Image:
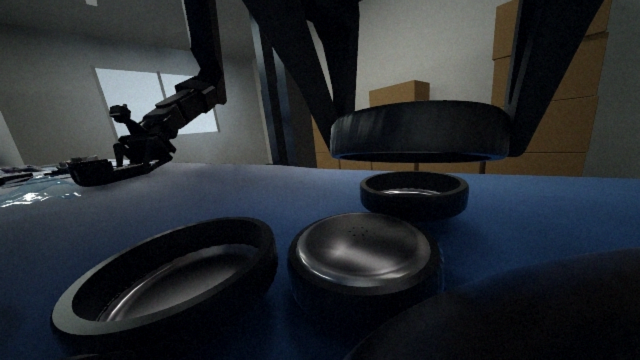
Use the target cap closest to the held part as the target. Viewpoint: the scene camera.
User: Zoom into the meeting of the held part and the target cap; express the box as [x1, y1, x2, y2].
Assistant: [300, 20, 610, 330]
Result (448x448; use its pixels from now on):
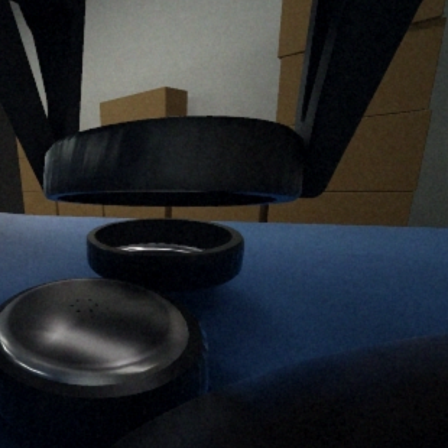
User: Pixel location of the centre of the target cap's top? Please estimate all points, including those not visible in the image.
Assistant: (84, 305)
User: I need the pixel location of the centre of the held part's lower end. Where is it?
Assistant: (152, 201)
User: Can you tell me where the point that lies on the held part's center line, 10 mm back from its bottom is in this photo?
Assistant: (154, 162)
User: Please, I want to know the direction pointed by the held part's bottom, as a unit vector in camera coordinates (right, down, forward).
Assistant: [-0.04, 1.00, 0.04]
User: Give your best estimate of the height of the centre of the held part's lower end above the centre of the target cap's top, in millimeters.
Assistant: 25.1
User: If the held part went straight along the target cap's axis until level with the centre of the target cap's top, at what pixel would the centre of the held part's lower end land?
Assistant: (153, 289)
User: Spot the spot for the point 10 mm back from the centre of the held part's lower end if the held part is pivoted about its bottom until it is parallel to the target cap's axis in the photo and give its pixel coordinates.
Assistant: (152, 162)
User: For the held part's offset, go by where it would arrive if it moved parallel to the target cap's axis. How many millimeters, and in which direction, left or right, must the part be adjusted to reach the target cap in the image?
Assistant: 18.4 mm, left
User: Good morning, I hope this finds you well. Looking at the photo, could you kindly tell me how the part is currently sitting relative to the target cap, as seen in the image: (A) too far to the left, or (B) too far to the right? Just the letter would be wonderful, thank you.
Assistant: B
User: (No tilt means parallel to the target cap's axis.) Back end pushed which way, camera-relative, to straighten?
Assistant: Toward the camera.
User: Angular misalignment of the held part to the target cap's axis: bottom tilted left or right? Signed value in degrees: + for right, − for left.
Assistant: -5
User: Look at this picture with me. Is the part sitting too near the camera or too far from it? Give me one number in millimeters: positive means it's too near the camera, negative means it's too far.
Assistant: -10.6 mm
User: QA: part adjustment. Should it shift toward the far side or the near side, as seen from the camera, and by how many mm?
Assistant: Near side, 10.6 mm
